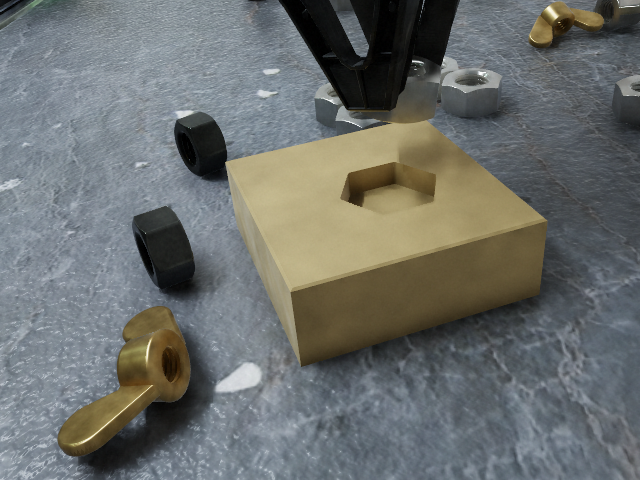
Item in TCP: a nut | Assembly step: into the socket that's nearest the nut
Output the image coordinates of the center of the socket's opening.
[389, 186]

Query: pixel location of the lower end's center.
[395, 108]

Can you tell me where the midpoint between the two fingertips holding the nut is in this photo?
[390, 91]

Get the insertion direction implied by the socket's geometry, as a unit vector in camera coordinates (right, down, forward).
[0.09, 0.83, 0.56]

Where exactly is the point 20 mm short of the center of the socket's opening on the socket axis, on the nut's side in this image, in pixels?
[386, 123]

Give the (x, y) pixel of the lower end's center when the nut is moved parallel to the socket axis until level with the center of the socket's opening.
[396, 157]

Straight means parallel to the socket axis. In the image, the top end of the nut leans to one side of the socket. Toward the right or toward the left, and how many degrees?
Toward the right, 8°

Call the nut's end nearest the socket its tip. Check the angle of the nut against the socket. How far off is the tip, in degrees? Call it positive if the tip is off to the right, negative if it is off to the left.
-8°

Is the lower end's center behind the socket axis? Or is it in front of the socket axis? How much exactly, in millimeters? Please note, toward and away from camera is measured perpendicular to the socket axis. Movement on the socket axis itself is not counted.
18.1 mm behind

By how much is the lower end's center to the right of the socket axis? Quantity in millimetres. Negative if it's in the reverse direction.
2.6

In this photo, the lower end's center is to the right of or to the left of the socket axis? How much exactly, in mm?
2.6 mm right

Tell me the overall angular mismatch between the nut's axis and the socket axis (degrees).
8
